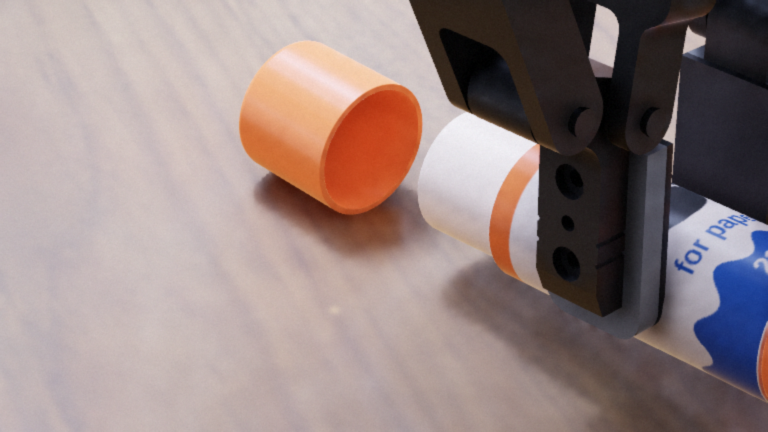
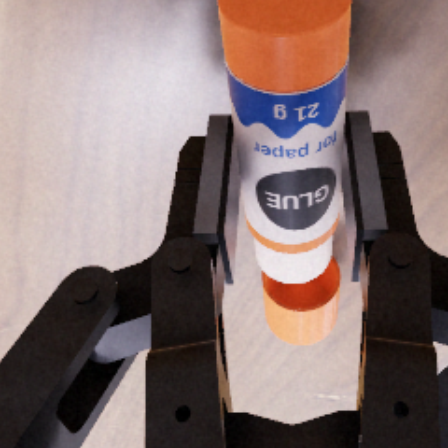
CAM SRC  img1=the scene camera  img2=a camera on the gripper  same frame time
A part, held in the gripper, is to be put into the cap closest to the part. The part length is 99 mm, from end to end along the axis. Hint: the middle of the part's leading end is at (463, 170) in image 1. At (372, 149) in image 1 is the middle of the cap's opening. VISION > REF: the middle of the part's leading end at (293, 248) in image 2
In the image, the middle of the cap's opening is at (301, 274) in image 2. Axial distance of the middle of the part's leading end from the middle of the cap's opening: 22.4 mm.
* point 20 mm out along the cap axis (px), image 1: (443, 190)
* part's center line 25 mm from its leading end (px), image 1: (559, 215)
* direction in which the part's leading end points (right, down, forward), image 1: [-0.70, -0.35, 0.63]
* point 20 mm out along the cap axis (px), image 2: (301, 241)
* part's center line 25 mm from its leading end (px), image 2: (292, 202)
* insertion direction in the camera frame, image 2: [0.02, 0.76, 0.65]
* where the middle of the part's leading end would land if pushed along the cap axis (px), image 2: (294, 286)
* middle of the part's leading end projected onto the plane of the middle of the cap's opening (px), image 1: (382, 125)

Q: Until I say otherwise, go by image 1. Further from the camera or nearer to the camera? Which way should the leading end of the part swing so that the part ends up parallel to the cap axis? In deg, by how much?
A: 2° nearer

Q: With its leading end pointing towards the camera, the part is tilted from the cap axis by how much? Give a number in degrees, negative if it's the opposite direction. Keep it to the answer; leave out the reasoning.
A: -2

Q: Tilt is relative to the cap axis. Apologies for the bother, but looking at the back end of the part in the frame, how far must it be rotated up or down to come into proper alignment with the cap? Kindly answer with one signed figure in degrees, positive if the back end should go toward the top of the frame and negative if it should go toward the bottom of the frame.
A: -3°

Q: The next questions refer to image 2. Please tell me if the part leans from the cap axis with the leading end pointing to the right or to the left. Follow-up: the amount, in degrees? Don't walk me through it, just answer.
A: 1° right
